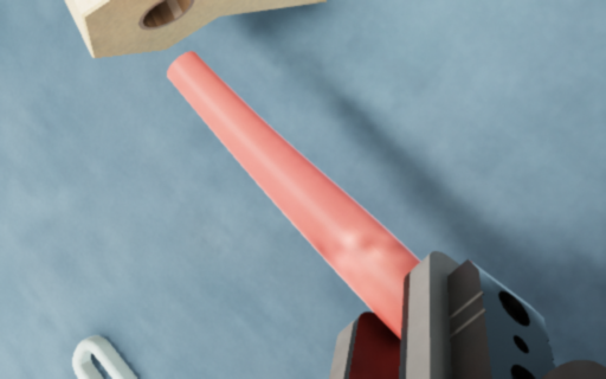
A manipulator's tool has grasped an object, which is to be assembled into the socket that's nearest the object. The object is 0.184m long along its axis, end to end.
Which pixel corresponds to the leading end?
(181, 65)
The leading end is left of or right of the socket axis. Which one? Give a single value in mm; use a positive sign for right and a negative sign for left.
-2.2
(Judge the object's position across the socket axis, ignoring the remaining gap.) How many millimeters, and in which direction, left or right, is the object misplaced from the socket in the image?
2.2 mm, left
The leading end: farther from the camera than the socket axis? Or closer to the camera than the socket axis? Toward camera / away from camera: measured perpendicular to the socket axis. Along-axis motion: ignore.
Farther
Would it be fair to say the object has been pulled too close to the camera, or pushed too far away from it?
pushed
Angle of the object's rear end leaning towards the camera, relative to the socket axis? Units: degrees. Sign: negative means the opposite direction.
7
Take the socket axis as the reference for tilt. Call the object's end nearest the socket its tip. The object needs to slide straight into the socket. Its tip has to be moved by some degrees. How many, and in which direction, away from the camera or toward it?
7 degrees, toward the camera.
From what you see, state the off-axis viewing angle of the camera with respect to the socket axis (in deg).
66
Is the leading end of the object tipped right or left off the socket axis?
Left
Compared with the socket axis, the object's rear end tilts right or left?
Right
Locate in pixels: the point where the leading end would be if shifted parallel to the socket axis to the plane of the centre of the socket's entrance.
(160, 22)
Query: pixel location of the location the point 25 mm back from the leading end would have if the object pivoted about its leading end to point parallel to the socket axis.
(233, 169)
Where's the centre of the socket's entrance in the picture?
(166, 12)
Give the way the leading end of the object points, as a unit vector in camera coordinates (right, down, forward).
[-0.67, -0.72, 0.17]
